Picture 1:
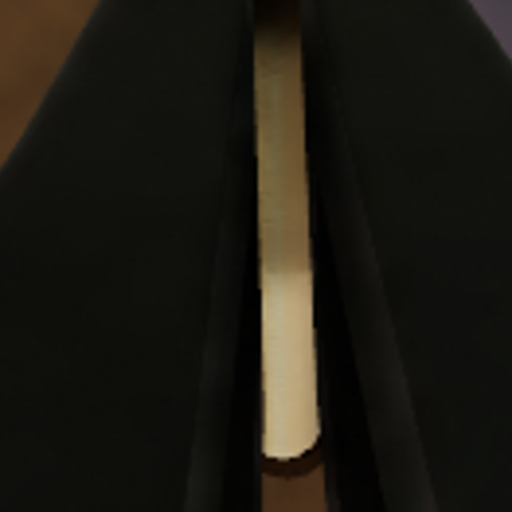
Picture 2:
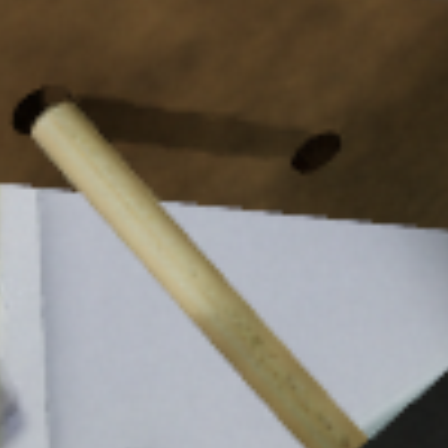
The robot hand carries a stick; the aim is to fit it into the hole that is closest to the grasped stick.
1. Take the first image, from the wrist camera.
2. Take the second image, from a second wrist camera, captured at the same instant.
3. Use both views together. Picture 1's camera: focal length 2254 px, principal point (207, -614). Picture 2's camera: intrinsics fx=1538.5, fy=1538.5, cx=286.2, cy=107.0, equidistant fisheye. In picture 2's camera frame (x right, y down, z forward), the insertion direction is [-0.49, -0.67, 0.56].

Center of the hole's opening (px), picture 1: (286, 422)
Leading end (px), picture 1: (282, 421)
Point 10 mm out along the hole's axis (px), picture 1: (285, 427)
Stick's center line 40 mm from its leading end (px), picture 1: (275, 115)
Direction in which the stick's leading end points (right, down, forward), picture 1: [0.03, 0.74, 0.68]
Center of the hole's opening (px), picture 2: (43, 110)
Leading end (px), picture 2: (48, 115)
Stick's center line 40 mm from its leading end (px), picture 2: (310, 414)
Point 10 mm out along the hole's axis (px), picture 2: (83, 179)
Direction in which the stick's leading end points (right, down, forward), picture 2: [-0.66, -0.73, 0.18]
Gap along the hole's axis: 1 mm
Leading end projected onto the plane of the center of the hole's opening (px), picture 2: (45, 109)
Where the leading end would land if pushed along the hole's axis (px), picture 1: (282, 420)
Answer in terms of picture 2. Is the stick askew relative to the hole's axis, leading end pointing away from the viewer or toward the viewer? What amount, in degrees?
Toward, 22 deg
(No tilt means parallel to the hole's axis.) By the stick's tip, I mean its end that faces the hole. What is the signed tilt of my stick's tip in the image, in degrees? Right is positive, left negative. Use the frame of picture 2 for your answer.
-10°
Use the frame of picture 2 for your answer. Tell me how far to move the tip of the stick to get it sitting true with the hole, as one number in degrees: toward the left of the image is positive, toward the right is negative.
-10°
